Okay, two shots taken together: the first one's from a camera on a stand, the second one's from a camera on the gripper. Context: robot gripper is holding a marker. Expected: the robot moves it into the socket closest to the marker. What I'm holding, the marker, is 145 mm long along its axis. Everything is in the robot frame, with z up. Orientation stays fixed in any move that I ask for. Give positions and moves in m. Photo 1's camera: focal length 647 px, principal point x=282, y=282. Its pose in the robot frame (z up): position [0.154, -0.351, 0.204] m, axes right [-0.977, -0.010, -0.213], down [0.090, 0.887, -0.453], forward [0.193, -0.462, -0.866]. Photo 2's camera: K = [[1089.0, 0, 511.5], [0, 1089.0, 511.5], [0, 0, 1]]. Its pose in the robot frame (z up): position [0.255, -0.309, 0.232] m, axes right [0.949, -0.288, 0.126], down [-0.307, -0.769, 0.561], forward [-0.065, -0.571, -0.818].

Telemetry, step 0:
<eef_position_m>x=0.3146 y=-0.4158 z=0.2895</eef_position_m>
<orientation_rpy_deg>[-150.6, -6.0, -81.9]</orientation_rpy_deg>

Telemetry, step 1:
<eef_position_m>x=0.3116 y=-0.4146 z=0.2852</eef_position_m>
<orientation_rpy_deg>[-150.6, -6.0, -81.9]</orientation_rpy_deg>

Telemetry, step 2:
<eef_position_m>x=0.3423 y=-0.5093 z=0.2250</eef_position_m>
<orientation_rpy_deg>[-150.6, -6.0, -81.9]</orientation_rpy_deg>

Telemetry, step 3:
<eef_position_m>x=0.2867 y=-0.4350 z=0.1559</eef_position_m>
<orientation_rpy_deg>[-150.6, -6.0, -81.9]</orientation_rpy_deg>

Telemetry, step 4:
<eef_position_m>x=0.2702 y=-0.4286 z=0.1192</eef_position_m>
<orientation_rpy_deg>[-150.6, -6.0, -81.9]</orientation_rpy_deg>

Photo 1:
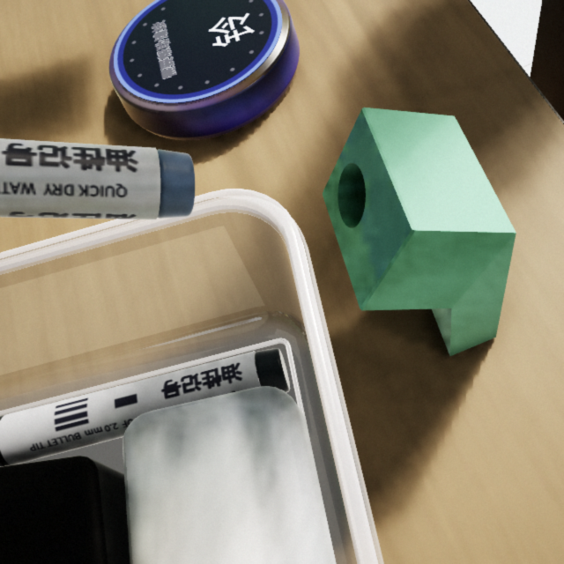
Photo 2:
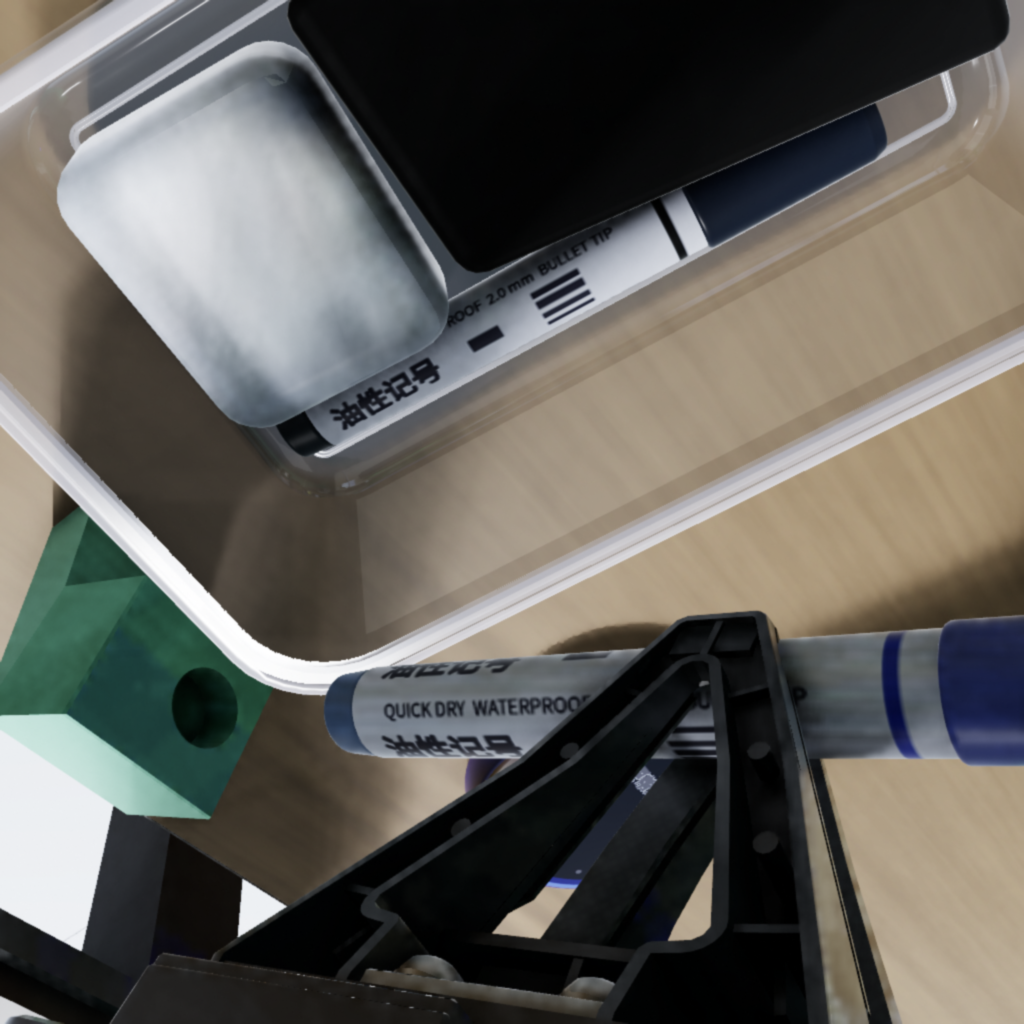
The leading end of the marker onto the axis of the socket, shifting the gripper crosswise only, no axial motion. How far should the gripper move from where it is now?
x=0.0021 y=-0.0016 z=-0.0031
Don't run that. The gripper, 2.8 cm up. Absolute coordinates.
x=0.2702 y=-0.4286 z=0.1472
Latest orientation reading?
[-150.6, -6.0, -81.9]
